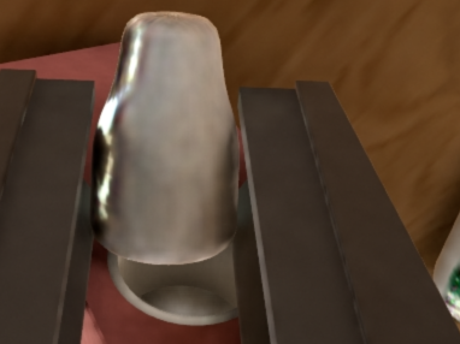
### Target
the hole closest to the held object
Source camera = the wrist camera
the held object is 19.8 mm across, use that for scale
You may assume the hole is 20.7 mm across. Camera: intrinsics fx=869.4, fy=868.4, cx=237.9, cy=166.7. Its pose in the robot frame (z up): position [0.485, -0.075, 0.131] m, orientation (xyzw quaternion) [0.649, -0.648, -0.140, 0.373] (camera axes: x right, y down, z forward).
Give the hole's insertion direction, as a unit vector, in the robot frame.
[-1.00, 0.00, 0.00]

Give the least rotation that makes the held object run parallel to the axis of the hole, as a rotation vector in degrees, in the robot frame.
[0, -22, 5]

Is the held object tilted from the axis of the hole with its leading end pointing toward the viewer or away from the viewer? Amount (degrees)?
toward, 22.3°

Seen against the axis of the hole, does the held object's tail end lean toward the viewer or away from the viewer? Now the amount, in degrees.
away, 22.3°

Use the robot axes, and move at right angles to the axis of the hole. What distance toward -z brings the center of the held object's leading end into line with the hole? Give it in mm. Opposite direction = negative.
-1.0

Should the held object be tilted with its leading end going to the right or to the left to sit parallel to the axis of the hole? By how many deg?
left, 2.2°

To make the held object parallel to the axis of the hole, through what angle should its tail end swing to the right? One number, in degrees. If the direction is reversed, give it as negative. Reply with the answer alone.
+2.2

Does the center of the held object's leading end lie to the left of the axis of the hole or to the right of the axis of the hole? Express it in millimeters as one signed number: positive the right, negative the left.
-4.3

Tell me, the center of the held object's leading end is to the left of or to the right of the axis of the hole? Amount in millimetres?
left, 4.3 mm

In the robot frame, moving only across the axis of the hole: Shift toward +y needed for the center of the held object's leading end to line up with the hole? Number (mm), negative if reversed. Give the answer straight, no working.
-4.2

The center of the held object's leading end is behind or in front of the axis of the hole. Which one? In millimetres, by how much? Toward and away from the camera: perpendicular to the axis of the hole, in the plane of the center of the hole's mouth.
in front, 0.5 mm

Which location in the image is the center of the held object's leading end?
(163, 238)

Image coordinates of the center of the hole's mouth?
(192, 258)

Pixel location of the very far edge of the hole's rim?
(197, 206)

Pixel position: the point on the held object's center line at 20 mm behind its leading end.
(171, 95)

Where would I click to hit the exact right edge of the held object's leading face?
(234, 242)

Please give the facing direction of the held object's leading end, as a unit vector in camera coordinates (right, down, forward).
[-0.08, 0.94, 0.33]

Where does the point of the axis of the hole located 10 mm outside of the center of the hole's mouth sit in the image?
(199, 208)

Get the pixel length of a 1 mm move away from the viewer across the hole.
5.4

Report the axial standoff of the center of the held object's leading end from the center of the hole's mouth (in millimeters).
4.0 mm

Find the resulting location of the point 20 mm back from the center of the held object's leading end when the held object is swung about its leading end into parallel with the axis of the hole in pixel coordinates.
(173, 124)

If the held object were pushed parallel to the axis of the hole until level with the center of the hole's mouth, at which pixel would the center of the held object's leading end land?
(161, 257)
